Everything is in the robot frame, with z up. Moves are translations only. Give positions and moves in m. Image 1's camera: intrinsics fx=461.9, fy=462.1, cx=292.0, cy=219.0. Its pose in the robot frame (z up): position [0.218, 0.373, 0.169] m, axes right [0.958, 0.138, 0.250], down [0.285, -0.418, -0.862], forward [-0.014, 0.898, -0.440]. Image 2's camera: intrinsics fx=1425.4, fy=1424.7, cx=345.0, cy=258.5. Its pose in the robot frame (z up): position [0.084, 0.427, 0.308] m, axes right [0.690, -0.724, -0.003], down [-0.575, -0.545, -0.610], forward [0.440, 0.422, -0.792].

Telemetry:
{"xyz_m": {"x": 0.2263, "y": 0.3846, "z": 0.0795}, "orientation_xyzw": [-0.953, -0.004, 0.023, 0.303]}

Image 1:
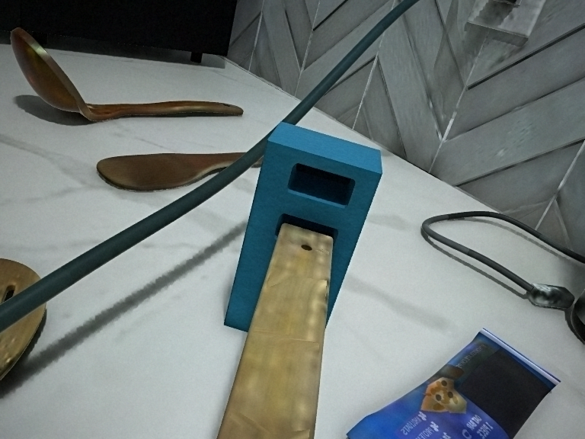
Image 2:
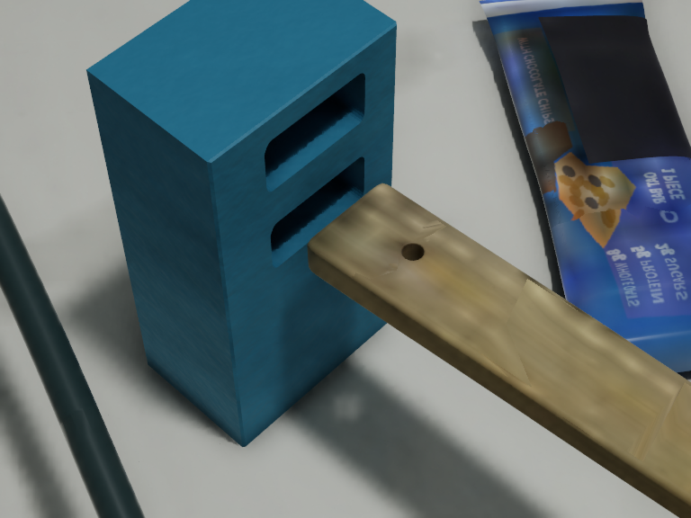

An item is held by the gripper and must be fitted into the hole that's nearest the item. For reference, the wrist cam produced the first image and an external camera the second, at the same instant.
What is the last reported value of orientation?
[-0.953, -0.004, 0.023, 0.303]

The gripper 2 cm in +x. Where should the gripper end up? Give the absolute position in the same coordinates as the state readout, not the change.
{"x": 0.2463, "y": 0.3846, "z": 0.0795}

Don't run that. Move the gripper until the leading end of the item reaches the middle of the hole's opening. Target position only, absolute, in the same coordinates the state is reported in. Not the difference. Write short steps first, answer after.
Now at {"x": 0.2263, "y": 0.3846, "z": 0.0795}
Move by {"x": -0.0001, "y": 0.0073, "z": -0.0022}
x: 0.2263 - 0.0001 = 0.2262
y: 0.3846 + 0.0073 = 0.3919
z: 0.0795 - 0.0022 = 0.0773
Final answer: {"x": 0.2262, "y": 0.3919, "z": 0.0773}
